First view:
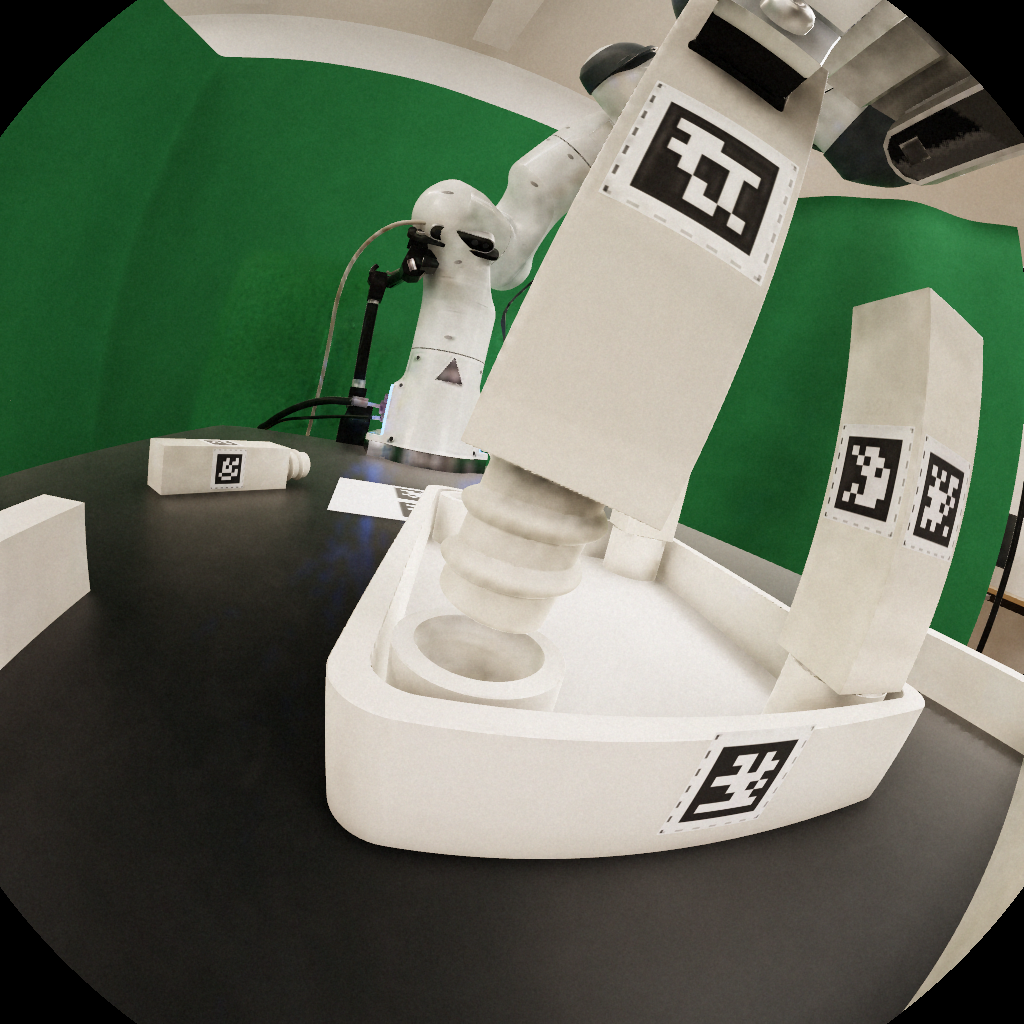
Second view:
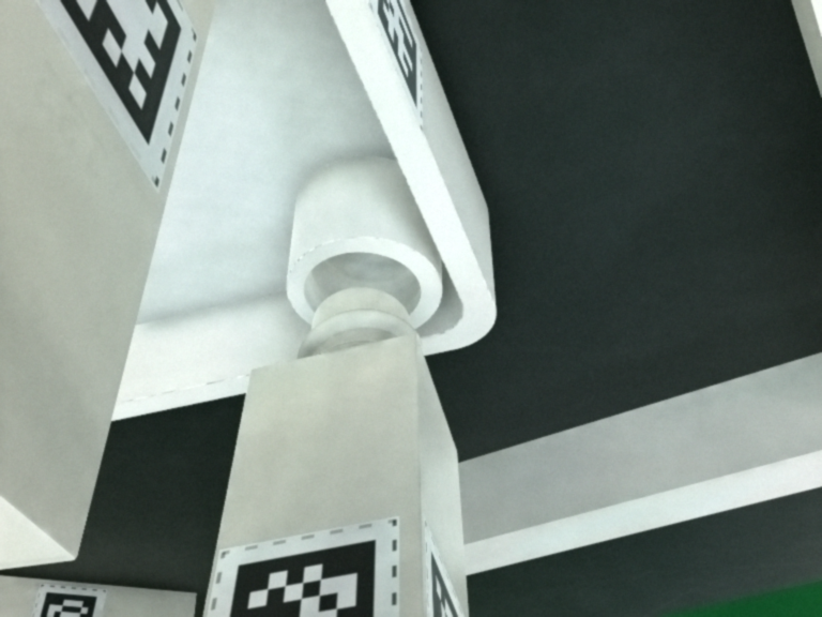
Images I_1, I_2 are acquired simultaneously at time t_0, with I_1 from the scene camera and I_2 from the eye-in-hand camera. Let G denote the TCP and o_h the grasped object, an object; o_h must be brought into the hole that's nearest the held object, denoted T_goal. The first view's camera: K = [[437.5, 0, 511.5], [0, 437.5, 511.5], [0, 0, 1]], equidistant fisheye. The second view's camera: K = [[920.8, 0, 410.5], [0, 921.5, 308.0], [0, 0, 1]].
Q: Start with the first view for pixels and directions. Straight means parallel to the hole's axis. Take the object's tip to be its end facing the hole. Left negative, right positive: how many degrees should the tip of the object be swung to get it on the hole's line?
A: 12°

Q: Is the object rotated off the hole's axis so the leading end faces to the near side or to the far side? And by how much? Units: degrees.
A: 3° to the far side

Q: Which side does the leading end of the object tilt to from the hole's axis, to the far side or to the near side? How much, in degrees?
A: 3° to the far side
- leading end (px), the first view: [490, 602]
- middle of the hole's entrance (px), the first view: [480, 644]
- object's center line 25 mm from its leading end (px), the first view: [551, 474]
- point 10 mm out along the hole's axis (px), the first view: [491, 596]
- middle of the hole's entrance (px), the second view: [362, 292]
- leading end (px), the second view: [362, 324]
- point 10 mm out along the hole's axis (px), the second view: [360, 329]
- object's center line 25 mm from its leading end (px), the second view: [357, 409]
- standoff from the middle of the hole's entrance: 8.9 mm
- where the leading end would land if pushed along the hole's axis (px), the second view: [363, 292]
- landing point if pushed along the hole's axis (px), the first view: [481, 645]

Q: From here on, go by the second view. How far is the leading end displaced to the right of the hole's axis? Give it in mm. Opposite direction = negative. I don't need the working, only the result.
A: 0.3
